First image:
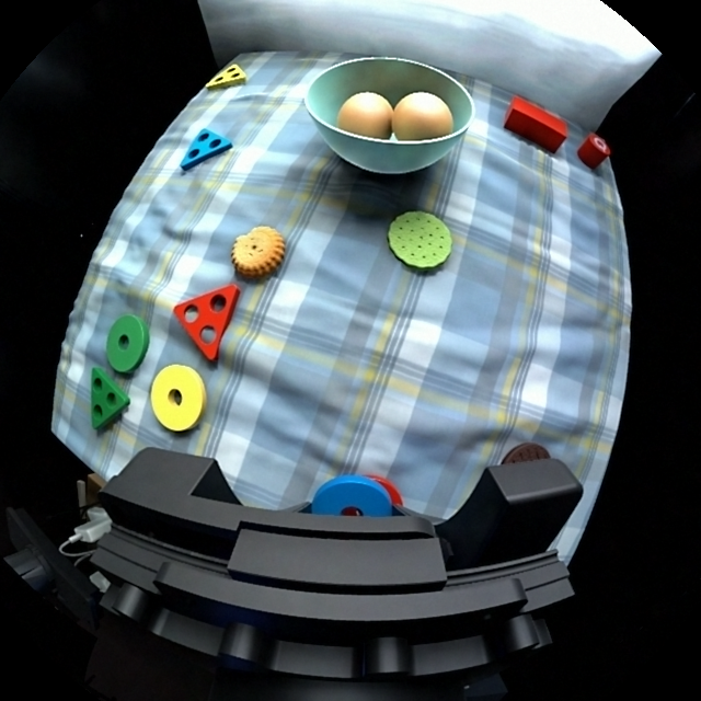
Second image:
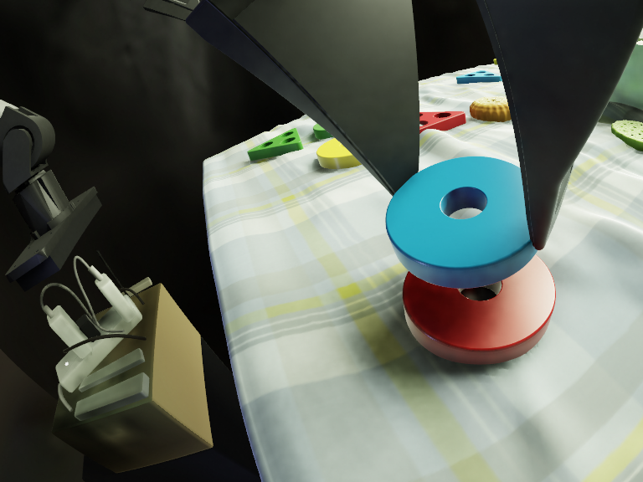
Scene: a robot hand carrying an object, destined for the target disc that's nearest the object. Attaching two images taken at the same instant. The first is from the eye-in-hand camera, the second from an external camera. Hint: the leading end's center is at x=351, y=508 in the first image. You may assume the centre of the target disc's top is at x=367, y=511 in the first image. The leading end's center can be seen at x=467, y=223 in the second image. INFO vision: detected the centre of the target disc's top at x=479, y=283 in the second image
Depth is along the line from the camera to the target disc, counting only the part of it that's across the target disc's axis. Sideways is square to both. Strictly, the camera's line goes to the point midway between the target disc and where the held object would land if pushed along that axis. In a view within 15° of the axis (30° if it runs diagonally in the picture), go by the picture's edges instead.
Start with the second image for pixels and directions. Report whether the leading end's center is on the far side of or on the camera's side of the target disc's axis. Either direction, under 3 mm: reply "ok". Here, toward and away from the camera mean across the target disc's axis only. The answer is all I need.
Far side

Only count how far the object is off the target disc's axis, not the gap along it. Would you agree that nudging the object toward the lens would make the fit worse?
No

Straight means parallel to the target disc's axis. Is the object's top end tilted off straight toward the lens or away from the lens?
Toward the lens, 10 degrees.

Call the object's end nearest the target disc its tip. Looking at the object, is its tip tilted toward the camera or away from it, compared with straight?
away
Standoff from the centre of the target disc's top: 12.5 mm
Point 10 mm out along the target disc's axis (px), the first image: x=367, y=518
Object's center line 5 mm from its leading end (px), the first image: x=351, y=513
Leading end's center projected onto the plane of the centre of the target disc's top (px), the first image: x=352, y=500
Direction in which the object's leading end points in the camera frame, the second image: [0.41, 0.67, 0.61]
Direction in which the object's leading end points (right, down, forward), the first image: [0.03, -0.06, 1.00]
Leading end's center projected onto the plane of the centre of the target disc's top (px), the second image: x=467, y=257
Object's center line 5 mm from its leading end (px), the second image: x=465, y=210
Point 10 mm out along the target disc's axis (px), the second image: x=480, y=256

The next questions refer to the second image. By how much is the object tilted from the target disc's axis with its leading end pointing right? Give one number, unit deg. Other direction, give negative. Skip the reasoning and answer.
5

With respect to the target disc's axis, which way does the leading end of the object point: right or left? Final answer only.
Right

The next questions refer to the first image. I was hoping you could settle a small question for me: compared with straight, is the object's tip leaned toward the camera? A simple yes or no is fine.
Yes

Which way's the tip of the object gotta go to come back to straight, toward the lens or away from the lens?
Away
